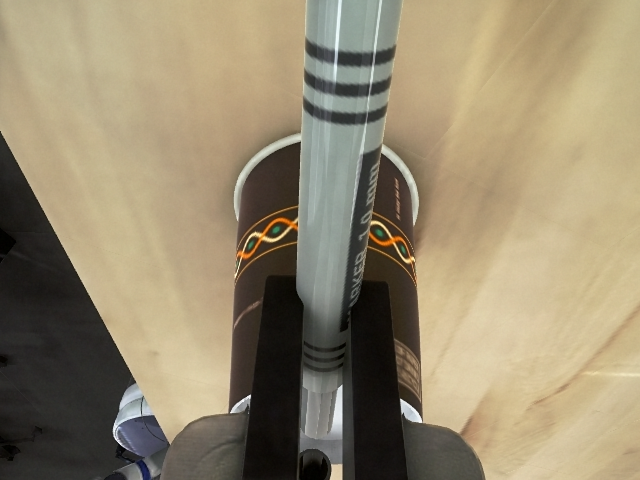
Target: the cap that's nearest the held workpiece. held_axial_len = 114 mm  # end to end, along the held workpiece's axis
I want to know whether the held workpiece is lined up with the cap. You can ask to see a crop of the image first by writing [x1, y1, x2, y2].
[220, 310, 390, 480]
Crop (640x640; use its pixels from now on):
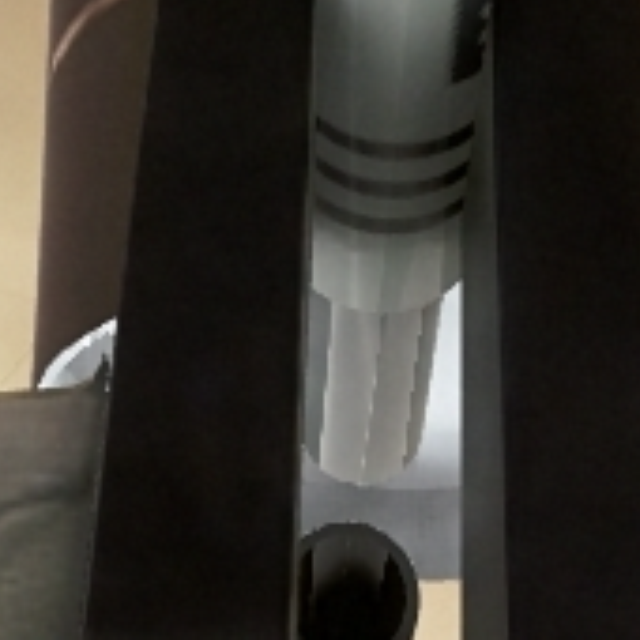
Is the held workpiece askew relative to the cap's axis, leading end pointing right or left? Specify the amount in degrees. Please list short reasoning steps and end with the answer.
Leading end at (361, 422)
30 mm back along its center line: (382, 188)
If it were straight, that would be at (389, 203)
The difference has a component of 8.8 px left
At about 16.76 px/mm, that's 8.8 / 16.76 = 0.5 mm
Its tail end leans asin(0.5 / 30) = 1° that way, so its leading end points right
Final answer: 1° right
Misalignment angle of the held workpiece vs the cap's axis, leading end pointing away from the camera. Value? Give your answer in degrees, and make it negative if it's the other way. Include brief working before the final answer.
Leading end at (361, 422)
30 mm back along its center line: (382, 188)
If it were straight, that would be at (389, 203)
The difference has a component of 13.7 px away from the camera
At about 14.92 px/mm, that's 13.7 / 14.92 = 0.9 mm
Its tail end leans asin(0.9 / 30) = 2° that way, so its leading end points towards the camera
Final answer: -2
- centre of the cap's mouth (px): (347, 595)
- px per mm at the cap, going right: 11.5
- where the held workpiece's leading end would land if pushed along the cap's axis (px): (339, 598)
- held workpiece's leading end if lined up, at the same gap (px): (371, 419)
